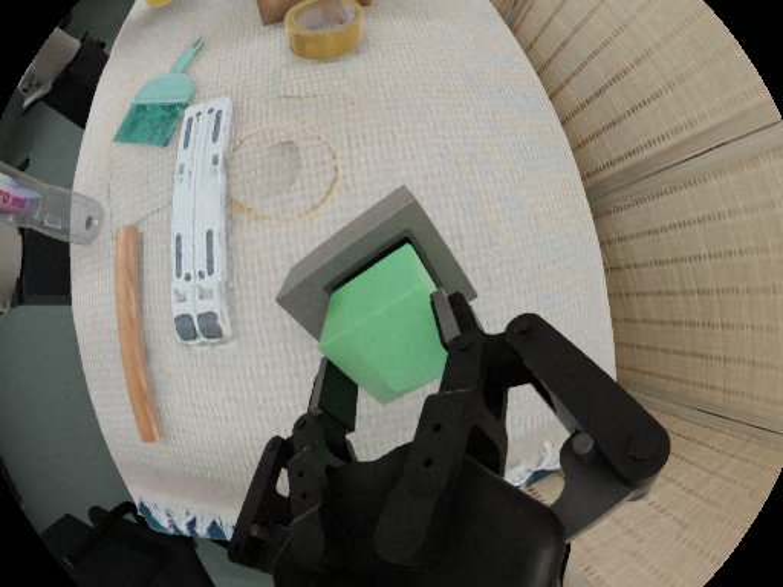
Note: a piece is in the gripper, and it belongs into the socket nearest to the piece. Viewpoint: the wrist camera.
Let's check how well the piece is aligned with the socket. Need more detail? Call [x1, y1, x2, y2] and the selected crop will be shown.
[300, 200, 480, 380]
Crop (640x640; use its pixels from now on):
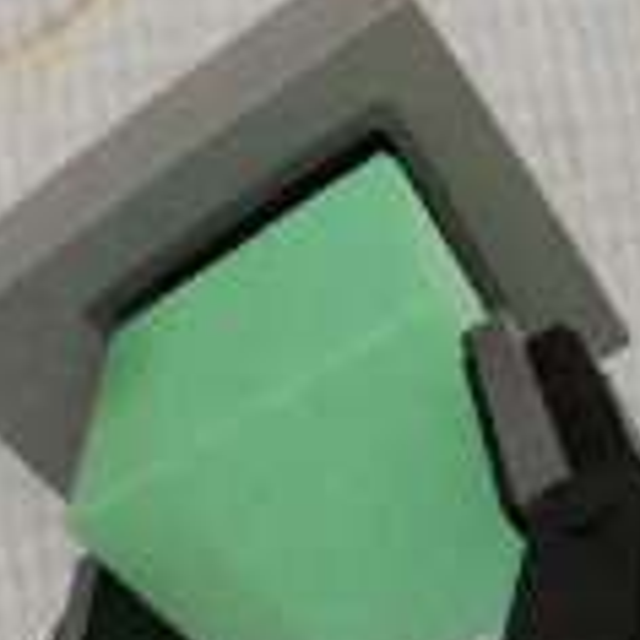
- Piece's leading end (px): (333, 356)
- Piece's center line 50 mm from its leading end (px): (346, 554)
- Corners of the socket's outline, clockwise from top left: (105, 314), (377, 125), (534, 349), (284, 502)
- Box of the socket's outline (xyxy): [105, 125, 534, 502]
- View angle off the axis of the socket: 30.2 degrees
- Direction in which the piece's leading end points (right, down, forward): [-0.03, -0.50, 0.87]
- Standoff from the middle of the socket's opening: 8.6 mm
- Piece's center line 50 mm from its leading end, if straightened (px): (367, 552)
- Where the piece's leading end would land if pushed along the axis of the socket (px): (328, 331)
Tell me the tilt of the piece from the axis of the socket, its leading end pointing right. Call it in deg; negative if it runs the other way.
+3.1
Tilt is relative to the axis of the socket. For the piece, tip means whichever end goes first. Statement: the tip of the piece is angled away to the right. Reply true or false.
true
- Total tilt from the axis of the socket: 3.1 degrees
